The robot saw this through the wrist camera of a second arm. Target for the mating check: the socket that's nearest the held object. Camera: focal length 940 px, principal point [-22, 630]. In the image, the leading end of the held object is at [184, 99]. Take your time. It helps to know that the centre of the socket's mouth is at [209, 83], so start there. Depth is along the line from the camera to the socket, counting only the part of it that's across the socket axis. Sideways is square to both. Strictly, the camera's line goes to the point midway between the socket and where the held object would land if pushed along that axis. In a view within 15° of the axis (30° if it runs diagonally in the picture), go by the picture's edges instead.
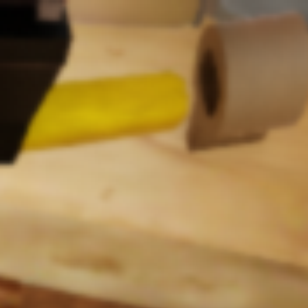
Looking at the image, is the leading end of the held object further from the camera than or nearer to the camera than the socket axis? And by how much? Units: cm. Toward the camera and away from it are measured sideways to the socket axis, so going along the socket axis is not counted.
Can't tell exactly from this view: probably between 0.1 cm nearer and 1.8 cm further. I'd look again from closer, or from another side.
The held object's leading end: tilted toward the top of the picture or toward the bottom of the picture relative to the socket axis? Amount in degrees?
1 deg down
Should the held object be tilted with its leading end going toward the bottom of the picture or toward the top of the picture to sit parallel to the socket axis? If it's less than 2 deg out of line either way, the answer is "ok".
ok
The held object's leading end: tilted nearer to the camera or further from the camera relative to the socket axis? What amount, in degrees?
1 deg nearer
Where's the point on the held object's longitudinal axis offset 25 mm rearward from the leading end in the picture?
[129, 106]
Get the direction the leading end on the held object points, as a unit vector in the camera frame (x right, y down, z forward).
[0.99, -0.15, 0.04]
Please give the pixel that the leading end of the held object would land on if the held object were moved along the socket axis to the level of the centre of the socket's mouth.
[206, 96]
